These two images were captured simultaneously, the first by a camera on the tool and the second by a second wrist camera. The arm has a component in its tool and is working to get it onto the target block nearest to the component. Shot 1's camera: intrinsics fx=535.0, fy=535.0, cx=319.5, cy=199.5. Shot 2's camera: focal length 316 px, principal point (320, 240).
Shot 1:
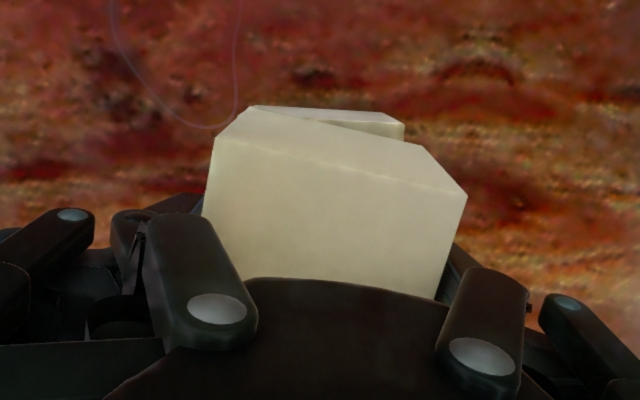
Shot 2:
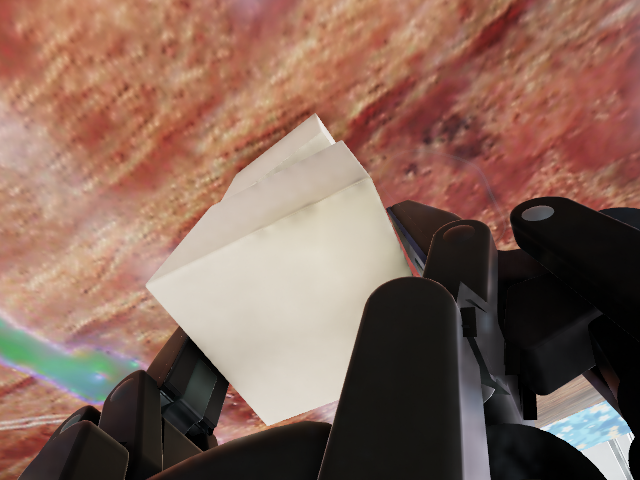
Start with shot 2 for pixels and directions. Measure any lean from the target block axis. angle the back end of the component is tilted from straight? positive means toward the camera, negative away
+4°
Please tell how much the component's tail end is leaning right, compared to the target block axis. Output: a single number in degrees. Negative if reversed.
-2
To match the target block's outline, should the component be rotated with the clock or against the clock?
against
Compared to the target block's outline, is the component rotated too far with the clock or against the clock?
with
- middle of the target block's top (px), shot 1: (316, 201)
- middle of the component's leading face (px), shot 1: (317, 207)
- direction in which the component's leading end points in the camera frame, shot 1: [0.00, -0.30, 0.96]
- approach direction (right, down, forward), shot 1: [-0.01, -0.23, 0.97]
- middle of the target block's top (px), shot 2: (307, 226)
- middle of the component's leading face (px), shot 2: (307, 235)
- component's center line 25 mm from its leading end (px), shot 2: (307, 263)
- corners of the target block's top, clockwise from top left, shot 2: (211, 214), (322, 130), (396, 237), (296, 300)
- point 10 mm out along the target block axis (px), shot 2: (308, 236)
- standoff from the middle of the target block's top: 8 mm
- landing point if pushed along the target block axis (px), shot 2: (307, 226)
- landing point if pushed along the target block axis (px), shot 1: (317, 202)
